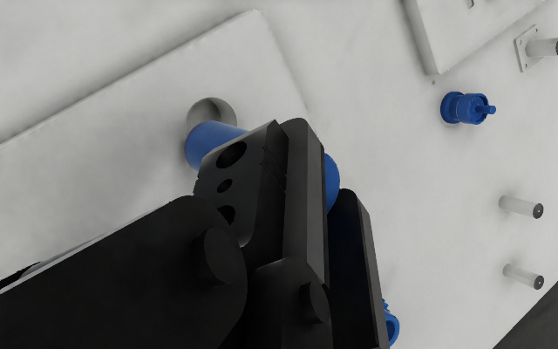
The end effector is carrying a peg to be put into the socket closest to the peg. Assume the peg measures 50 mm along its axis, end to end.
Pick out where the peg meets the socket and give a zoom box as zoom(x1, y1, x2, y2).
zoom(120, 40, 290, 210)
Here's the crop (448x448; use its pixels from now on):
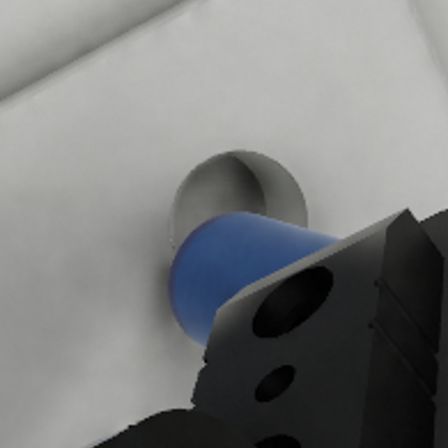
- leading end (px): (234, 282)
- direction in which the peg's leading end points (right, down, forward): [-0.54, -0.22, 0.81]
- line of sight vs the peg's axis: 27 degrees
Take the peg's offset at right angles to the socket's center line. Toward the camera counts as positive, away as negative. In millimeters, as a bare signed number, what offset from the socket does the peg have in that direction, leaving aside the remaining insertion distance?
1.1
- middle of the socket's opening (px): (240, 224)
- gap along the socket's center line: 6.5 mm
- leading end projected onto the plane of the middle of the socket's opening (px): (215, 275)
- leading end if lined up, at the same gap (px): (260, 228)
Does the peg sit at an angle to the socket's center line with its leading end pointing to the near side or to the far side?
near side
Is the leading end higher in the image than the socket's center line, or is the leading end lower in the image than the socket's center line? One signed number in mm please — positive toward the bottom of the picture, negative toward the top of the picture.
6.6
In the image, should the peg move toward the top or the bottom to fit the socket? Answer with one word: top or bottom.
top
